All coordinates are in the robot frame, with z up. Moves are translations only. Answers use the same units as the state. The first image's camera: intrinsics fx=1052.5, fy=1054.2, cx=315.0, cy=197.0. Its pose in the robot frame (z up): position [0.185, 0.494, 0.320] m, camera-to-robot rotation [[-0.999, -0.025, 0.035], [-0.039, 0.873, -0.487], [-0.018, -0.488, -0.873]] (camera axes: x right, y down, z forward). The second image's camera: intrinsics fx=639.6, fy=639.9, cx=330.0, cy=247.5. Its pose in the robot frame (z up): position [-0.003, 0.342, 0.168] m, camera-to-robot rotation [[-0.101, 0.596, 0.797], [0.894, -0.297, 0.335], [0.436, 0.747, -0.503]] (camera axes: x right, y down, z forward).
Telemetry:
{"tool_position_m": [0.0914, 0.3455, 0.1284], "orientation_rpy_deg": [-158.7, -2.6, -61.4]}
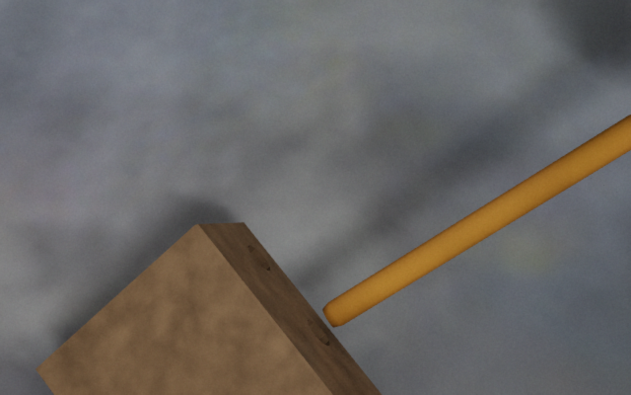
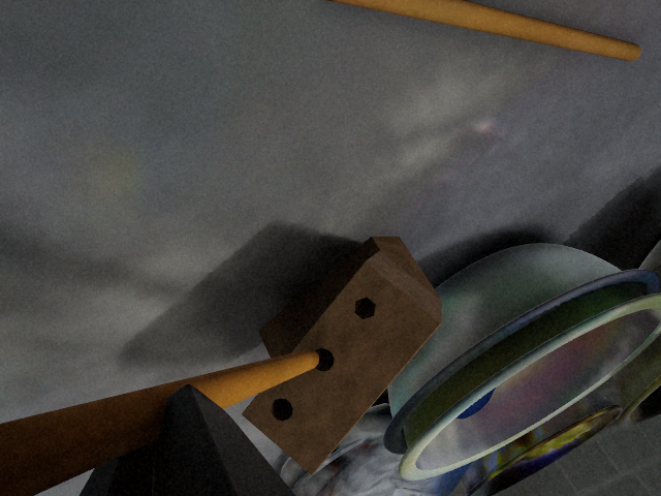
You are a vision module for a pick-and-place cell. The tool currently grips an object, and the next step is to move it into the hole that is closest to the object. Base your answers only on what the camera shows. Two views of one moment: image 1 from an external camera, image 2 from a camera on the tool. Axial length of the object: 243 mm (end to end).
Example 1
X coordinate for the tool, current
0.0914

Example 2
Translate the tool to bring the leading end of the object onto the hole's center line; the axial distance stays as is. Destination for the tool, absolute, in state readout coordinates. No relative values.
[0.0912, 0.3481, 0.1309]
